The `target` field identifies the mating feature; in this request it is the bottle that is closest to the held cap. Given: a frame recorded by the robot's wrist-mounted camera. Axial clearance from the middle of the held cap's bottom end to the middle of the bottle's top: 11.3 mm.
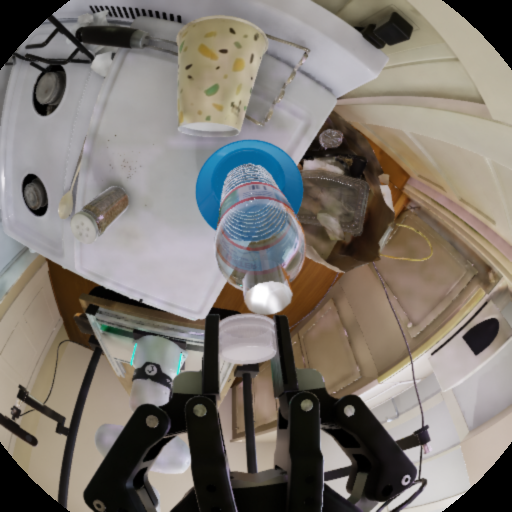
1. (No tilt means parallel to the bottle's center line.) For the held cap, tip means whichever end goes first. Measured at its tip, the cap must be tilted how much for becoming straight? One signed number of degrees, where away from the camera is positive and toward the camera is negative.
+9°
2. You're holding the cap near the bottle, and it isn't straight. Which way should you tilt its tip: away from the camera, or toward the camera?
away
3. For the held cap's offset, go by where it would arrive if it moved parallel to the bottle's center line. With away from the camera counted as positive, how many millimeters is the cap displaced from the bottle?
7 mm
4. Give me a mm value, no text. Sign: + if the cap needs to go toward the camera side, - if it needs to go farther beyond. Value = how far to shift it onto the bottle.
7
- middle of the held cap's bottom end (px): (246, 327)
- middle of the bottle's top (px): (268, 299)
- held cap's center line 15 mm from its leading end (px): (248, 356)
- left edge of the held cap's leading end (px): (217, 329)
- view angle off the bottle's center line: 47°
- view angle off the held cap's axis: 63°
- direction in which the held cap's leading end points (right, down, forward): [-0.08, -0.70, 0.71]
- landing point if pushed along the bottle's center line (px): (245, 310)
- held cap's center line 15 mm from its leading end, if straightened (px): (247, 354)
